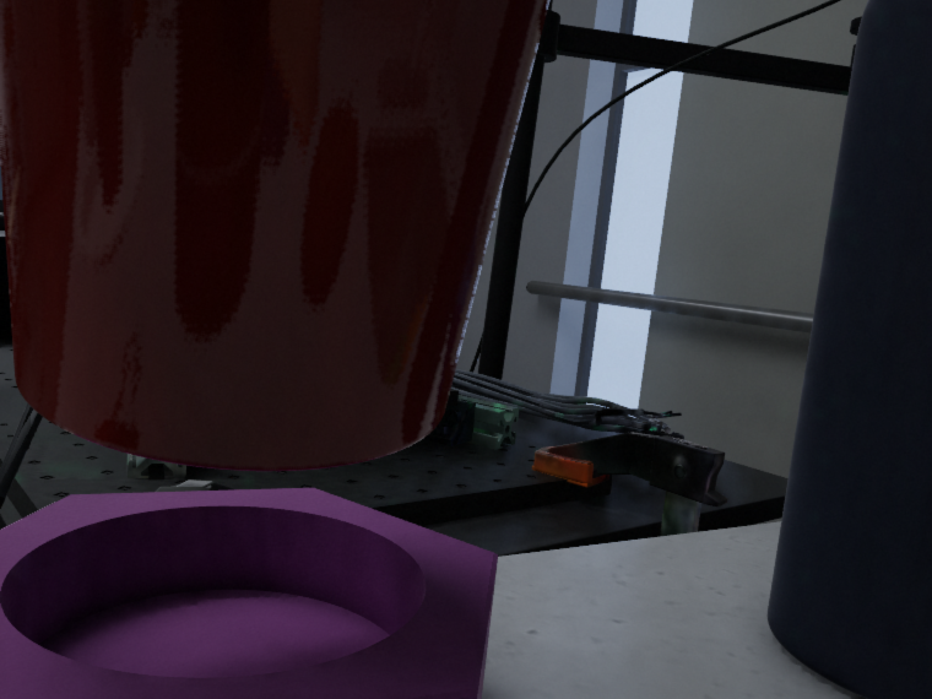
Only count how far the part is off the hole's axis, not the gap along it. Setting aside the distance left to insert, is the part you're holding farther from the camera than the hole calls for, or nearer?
Nearer

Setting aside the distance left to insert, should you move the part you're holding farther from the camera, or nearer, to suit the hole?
Farther

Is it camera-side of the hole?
Yes.

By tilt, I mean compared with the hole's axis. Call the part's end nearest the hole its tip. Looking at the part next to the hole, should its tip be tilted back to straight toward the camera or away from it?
Its tip should be tilted back toward the camera.

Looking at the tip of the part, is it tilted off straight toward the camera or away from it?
Away

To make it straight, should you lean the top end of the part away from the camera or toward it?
away
